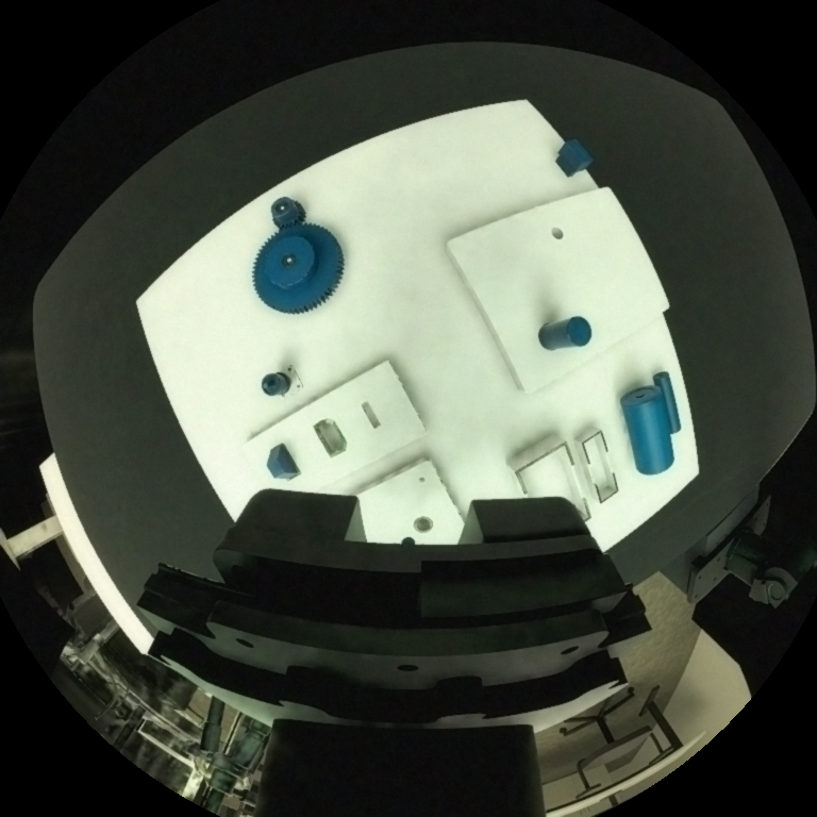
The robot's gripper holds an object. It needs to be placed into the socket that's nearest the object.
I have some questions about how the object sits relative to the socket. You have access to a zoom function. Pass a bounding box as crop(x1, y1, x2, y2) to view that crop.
crop(360, 470, 470, 580)
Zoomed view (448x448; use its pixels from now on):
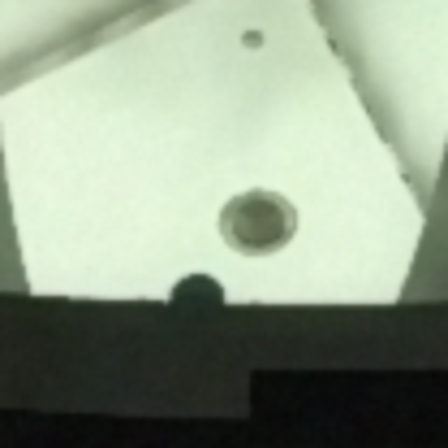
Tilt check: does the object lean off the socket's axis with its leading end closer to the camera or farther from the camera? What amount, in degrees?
Can't tell exactly from this view: somewhere between 4° closer and 39° farther. I'd look again from closer, or from another side.
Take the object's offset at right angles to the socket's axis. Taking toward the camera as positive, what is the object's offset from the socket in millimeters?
3.6 mm
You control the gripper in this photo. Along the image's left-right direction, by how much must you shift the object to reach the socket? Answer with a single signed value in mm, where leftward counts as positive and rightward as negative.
-10.2 mm
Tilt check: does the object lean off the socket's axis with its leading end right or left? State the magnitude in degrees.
Can't tell exactly from this view: somewhere between 20° left and 23° right. I'd look again from closer, or from another side.
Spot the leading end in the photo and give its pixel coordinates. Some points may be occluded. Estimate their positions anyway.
x=197, y=297
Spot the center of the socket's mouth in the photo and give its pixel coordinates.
x=259, y=222
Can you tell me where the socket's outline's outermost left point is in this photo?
x=232, y=224
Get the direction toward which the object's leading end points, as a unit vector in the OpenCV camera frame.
[0.00, 0.02, 1.00]
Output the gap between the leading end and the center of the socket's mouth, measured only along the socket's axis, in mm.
28.0
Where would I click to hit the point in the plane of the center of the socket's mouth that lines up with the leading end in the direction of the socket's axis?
x=196, y=207
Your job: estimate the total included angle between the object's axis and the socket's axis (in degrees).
8
